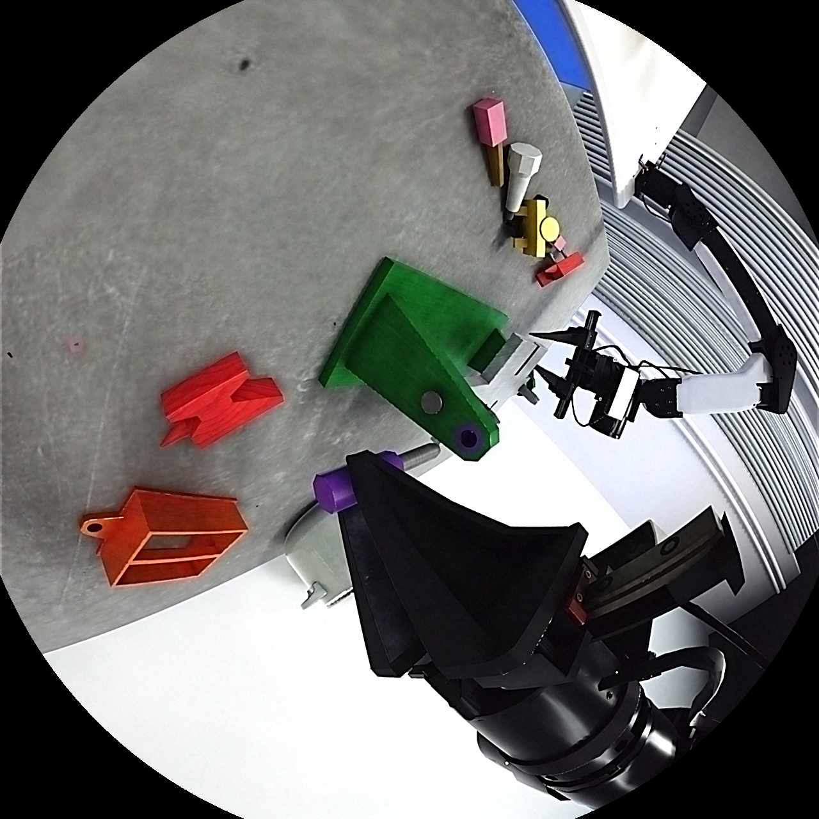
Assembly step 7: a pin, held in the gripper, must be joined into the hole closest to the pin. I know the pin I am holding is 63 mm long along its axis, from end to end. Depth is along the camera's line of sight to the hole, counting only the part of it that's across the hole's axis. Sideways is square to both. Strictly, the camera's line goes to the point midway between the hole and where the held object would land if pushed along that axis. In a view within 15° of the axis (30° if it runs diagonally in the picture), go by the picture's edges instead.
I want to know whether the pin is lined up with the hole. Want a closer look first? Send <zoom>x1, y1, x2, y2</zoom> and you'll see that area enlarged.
<zoom>370, 370, 490, 490</zoom>
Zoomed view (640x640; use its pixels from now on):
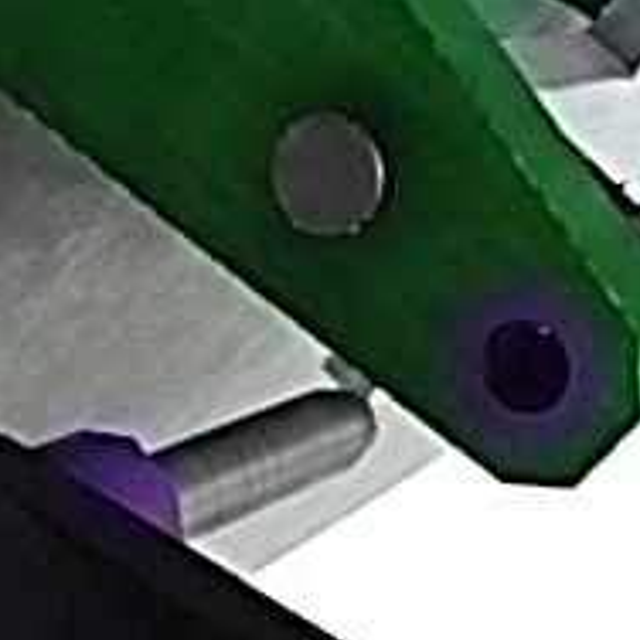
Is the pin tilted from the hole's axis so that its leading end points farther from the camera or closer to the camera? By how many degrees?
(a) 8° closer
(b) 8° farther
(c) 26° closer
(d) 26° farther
a
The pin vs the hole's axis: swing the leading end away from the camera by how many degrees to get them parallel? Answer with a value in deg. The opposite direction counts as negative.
8
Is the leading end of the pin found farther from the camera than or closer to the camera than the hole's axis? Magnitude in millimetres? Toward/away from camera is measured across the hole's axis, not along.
1.7 mm farther
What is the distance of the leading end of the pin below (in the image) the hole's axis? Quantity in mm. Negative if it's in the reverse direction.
-2.7
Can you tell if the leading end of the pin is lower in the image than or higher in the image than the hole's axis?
higher
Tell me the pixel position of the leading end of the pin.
(353, 420)
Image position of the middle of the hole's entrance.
(525, 367)
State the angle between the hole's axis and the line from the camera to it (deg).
28
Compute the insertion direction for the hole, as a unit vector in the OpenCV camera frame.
[0.58, -0.13, 0.80]
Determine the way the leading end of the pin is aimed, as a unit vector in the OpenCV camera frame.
[0.68, -0.17, 0.71]
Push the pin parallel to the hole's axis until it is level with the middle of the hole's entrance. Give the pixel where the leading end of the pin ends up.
(502, 350)
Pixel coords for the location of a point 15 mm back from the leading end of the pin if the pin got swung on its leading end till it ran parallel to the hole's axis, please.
(261, 462)
